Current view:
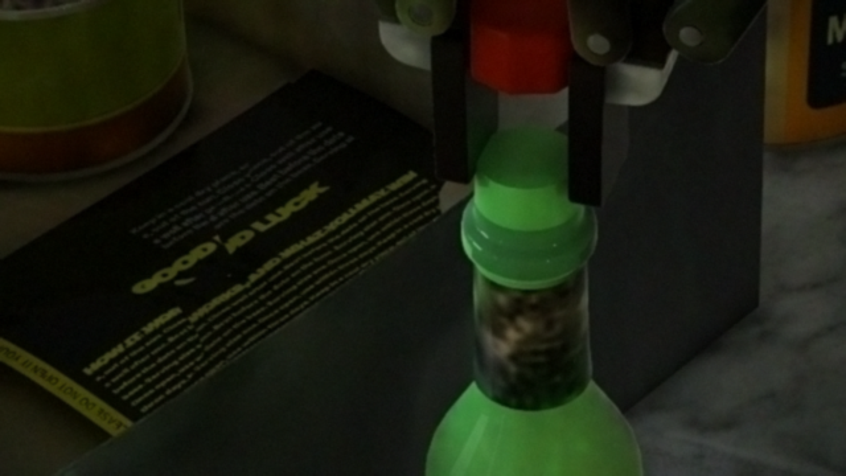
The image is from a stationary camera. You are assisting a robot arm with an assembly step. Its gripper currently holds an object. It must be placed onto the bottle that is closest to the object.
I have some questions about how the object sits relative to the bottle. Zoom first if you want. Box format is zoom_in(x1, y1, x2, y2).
zoom_in(310, 0, 680, 370)
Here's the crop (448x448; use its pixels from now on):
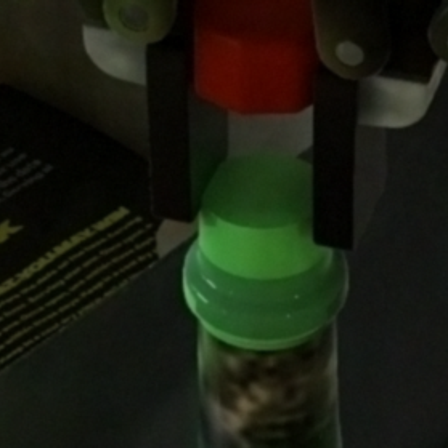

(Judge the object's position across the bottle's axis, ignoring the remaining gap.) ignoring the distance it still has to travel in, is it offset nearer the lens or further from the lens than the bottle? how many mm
nearer the lens, 2.9 mm

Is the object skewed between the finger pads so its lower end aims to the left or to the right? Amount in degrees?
0 deg

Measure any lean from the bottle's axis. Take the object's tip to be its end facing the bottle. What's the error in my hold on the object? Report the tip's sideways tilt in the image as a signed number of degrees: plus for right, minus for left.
-2°

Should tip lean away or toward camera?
away

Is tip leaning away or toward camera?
toward

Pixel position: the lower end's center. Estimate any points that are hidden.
(262, 78)

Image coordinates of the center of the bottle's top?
(263, 189)

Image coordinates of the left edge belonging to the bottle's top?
(198, 191)

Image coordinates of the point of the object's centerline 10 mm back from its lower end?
(263, 26)

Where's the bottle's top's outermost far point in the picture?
(262, 151)

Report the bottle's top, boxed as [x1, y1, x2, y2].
[199, 151, 327, 229]

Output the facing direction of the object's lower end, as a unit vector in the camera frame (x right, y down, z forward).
[0.00, 0.83, 0.55]

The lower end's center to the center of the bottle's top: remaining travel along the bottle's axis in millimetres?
25.5 mm

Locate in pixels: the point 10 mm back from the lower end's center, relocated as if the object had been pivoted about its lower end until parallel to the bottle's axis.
(262, 29)

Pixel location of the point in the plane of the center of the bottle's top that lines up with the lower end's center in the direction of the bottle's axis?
(265, 200)
